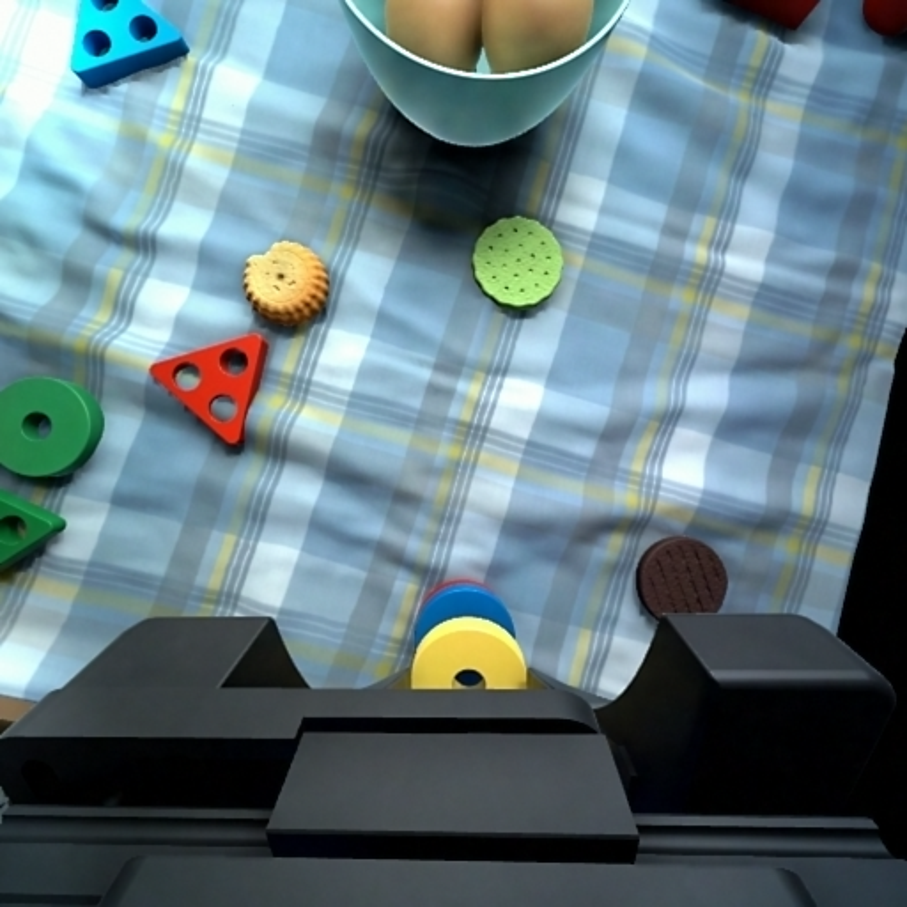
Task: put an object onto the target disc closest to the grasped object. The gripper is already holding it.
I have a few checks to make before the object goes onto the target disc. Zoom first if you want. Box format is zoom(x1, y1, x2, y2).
zoom(330, 540, 590, 800)
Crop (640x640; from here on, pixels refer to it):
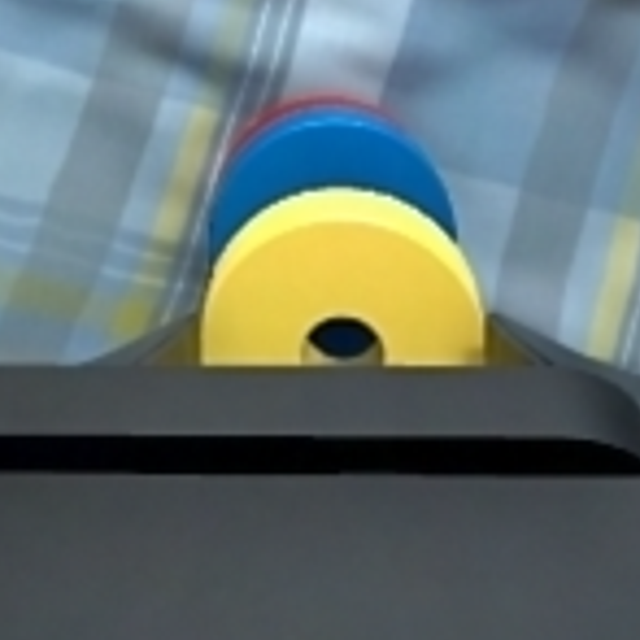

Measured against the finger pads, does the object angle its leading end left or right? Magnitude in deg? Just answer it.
0 degrees

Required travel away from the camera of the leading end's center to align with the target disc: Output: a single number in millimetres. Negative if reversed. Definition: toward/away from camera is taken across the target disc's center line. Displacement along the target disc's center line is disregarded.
-4.4

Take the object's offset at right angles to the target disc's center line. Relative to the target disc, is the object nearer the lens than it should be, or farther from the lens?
Farther

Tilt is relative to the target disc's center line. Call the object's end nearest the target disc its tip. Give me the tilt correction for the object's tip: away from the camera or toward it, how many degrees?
Away from the camera, 5°
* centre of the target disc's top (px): [333, 246]
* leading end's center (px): [342, 321]
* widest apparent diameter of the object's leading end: 278 px
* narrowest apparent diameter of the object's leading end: 262 px
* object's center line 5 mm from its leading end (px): [342, 341]
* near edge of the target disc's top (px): [313, 121]
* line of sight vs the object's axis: 34 degrees
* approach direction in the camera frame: [-0.05, 0.02, 1.00]
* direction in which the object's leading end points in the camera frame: [0.03, -0.08, 1.00]
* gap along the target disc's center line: 16.2 mm
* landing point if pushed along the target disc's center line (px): [334, 271]
